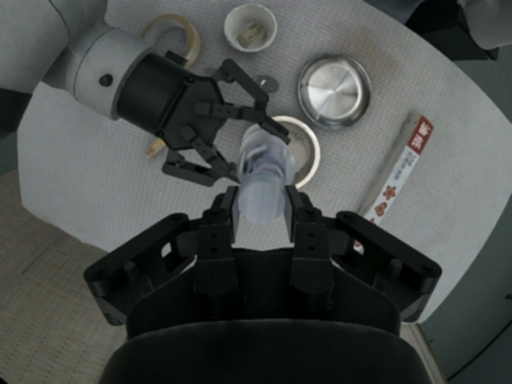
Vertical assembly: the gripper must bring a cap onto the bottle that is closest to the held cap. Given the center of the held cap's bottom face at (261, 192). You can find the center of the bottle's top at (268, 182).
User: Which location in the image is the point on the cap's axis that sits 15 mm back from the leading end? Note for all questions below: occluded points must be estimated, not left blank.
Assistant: (261, 202)

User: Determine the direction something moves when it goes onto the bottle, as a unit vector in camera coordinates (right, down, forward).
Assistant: [0.00, -0.39, 0.92]

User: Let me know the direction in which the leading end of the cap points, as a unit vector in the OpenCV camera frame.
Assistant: [0.01, -0.45, 0.89]

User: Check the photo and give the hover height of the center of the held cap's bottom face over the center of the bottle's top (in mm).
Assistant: 25.6 mm

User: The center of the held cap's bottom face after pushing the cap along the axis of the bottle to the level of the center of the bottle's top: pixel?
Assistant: (260, 179)

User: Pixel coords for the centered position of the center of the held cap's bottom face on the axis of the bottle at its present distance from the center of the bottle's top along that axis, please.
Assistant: (270, 196)

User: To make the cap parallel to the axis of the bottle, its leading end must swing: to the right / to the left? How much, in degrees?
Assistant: left, 1 degree

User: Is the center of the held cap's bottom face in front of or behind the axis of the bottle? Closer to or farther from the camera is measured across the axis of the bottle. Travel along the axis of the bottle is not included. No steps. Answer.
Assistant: in front

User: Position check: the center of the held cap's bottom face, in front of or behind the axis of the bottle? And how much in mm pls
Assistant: in front, 3.6 mm

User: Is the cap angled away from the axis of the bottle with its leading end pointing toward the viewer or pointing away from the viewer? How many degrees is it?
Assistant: toward, 3 degrees
